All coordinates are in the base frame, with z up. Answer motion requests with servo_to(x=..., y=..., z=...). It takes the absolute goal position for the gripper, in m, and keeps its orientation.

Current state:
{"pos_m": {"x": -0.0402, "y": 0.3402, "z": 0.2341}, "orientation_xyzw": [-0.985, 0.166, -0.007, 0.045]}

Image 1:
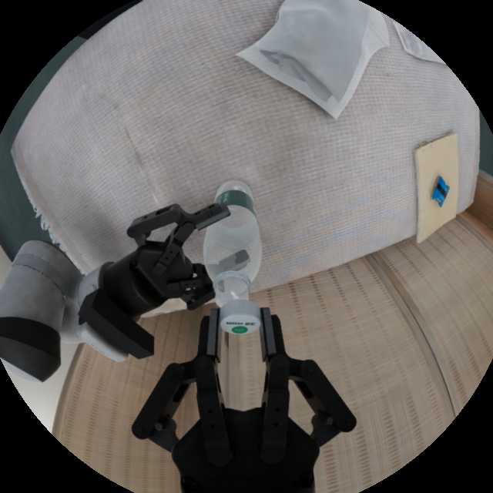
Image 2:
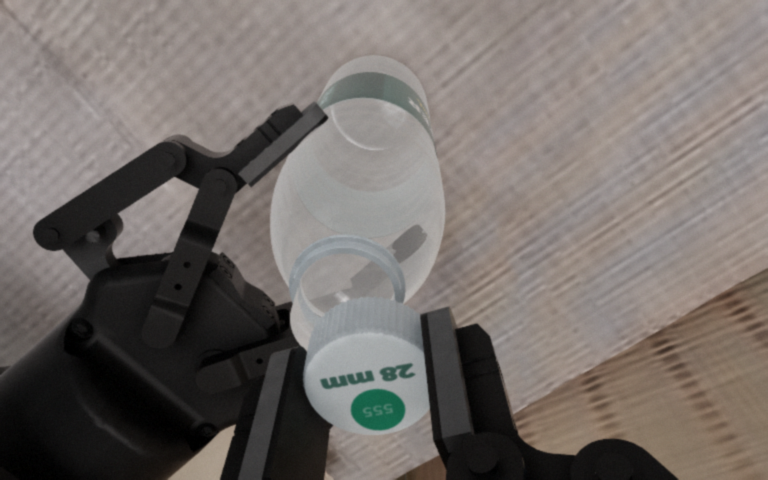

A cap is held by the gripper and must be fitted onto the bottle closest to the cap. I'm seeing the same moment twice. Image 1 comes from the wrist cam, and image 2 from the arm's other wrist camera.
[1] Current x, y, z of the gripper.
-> {"x": -0.0402, "y": 0.3402, "z": 0.2341}
